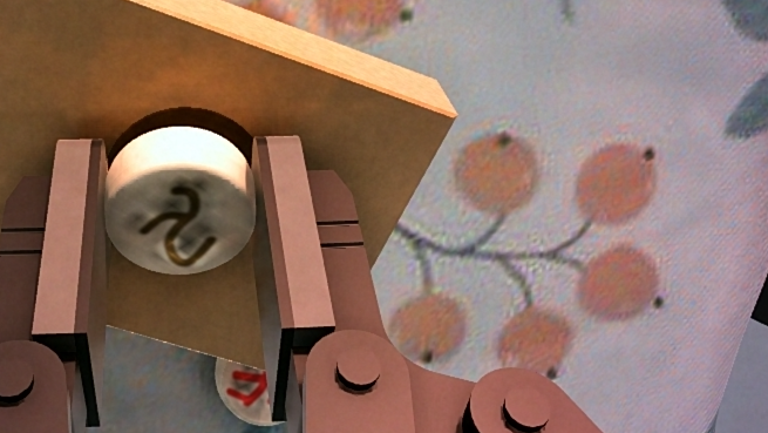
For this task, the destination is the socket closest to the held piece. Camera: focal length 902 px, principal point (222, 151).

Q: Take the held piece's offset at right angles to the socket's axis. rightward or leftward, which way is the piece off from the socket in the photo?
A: leftward
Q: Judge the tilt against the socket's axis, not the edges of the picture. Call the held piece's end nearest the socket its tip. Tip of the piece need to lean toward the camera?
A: No
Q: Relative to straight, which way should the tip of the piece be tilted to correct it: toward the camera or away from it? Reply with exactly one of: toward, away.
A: away
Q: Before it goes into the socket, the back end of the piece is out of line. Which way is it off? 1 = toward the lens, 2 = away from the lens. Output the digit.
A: 2
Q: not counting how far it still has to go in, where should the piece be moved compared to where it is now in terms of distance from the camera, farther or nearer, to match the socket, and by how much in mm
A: farther, 1.5 mm
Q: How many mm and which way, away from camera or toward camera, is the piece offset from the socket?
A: 1.5 mm toward the camera.
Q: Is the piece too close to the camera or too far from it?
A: Too close
